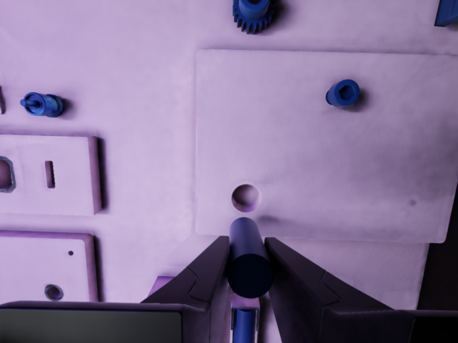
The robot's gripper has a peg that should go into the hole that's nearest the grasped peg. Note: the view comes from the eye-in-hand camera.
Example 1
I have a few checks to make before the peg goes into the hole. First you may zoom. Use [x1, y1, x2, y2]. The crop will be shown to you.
[140, 140, 310, 310]
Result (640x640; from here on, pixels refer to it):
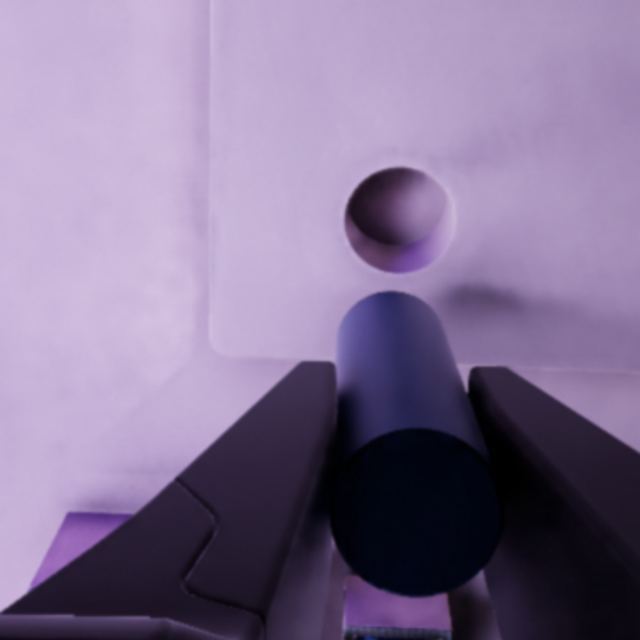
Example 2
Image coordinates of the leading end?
[390, 344]
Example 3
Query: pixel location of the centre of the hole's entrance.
[400, 220]
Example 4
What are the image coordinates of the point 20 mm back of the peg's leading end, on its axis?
[398, 395]
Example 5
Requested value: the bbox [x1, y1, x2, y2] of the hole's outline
[345, 167, 455, 272]
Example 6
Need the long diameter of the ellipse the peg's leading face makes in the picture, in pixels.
110 px
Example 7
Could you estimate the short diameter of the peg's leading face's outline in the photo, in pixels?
107 px
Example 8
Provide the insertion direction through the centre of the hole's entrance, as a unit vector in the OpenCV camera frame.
[0.02, -0.18, 0.98]
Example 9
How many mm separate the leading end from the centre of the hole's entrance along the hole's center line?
14.1 mm
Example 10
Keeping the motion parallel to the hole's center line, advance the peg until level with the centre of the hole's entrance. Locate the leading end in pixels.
[387, 306]
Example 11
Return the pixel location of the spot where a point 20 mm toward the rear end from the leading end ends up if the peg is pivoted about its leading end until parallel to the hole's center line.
[397, 413]
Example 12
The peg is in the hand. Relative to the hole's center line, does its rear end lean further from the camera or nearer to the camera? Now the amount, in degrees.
nearer, 7°
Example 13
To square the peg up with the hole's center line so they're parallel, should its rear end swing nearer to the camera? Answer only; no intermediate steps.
no
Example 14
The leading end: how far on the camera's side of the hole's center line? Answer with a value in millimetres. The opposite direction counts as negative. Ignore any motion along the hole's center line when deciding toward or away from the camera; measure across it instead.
-13.9
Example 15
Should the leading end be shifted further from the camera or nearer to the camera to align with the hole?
nearer
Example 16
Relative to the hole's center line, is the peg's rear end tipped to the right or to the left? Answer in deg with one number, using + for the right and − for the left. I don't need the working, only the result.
1
